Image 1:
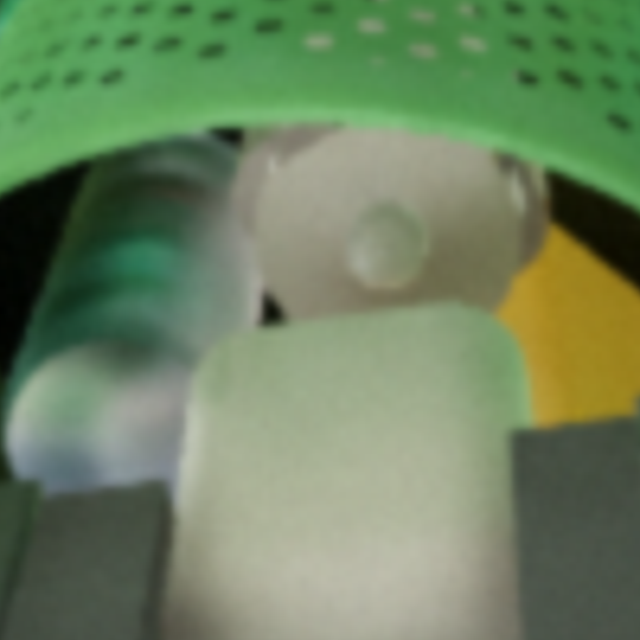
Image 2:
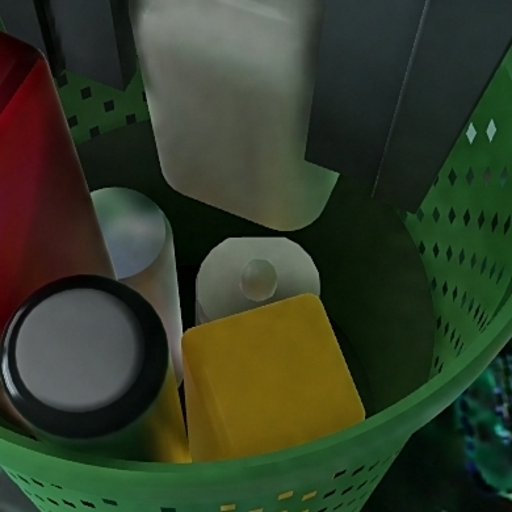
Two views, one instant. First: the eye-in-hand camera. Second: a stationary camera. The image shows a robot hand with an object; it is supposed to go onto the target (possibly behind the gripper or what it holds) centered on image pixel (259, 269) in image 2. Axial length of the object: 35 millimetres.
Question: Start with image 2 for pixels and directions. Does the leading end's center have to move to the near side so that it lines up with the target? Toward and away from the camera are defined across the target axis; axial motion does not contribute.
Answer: No

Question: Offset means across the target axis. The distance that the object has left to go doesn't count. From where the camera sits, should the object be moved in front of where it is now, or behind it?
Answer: behind
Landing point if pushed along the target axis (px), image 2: (251, 276)
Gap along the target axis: 36.5 mm
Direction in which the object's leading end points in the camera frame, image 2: [0.06, 0.28, 0.96]
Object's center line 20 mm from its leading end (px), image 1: (366, 599)
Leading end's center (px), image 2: (259, 144)
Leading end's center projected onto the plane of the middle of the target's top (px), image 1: (379, 281)
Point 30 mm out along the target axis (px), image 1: (378, 394)
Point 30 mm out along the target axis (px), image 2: (267, 165)

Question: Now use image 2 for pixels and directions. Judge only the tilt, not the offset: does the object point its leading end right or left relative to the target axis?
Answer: Right

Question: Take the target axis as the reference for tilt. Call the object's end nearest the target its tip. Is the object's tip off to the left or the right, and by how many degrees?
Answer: The right, 2°

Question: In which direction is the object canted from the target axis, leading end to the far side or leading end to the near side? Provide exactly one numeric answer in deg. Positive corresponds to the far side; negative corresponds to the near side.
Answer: 4
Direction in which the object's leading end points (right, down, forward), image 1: [0.00, -0.48, 0.88]
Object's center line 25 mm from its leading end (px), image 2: (259, 14)
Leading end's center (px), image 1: (369, 454)
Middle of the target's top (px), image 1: (385, 259)
